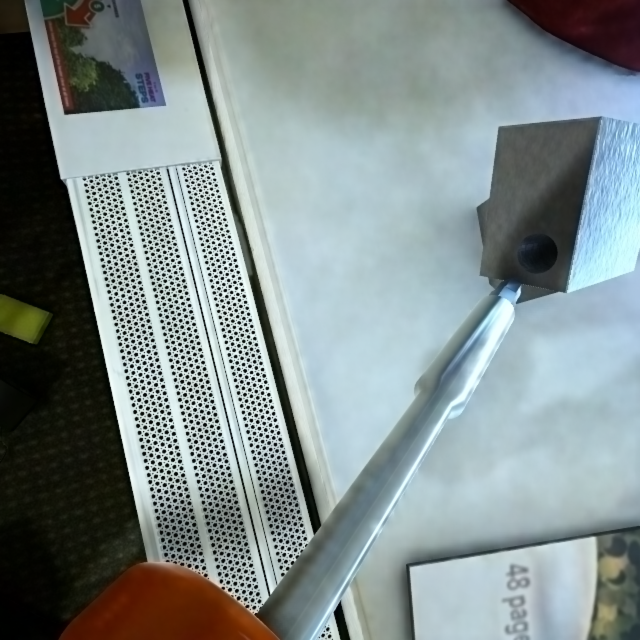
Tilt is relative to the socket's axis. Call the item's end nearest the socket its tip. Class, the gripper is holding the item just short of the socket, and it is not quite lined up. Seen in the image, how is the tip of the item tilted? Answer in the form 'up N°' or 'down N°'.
up 15°
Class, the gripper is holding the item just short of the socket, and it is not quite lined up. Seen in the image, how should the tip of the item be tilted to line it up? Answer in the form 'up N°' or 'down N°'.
down 15°
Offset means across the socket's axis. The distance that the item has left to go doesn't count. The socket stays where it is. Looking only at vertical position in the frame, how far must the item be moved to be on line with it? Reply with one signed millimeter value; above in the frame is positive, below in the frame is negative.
+5.9 mm
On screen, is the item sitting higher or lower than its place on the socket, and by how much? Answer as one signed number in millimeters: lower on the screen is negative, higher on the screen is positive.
-5.9 mm
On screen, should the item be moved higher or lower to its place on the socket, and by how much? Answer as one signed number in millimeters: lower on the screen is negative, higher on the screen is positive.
+5.9 mm
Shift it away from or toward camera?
Toward
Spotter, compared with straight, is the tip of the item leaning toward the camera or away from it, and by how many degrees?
Away from the camera, 14°
